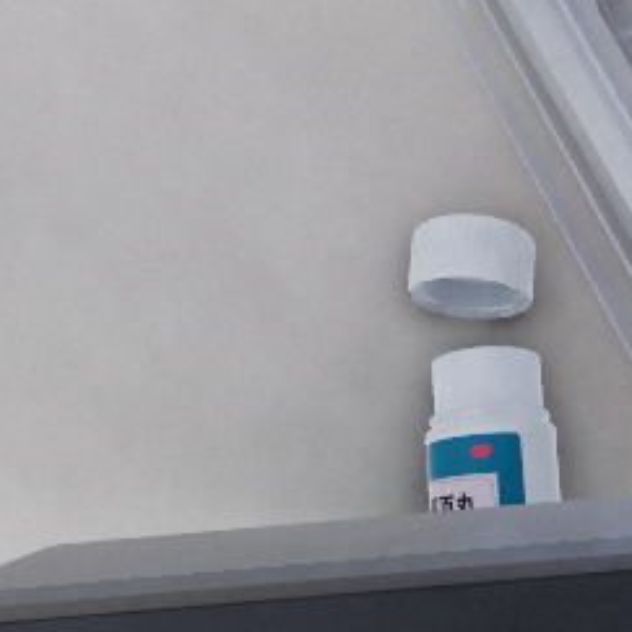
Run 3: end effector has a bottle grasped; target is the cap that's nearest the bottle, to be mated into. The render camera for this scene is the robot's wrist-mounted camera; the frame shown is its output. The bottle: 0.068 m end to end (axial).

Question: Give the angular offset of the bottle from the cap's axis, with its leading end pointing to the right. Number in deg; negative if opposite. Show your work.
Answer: Leading end at (485, 362)
30 mm back along its center line: (492, 465)
If it were straight, that would be at (478, 466)
The difference has a component of 13.8 px to the right
At about 3.57 px/mm, that's 13.8 / 3.57 = 3.9 mm
Its rear end leans asin(3.9 / 30) = 7° that way, so its leading end points to the left
=> -7
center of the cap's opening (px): (470, 299)
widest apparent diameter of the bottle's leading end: 107 px
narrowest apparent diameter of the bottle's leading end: 28 px
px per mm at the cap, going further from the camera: 1.2
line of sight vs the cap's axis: 71°
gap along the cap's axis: 18.0 mm
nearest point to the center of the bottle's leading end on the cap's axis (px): (465, 359)
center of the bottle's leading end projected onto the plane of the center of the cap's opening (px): (489, 302)
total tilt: 8°
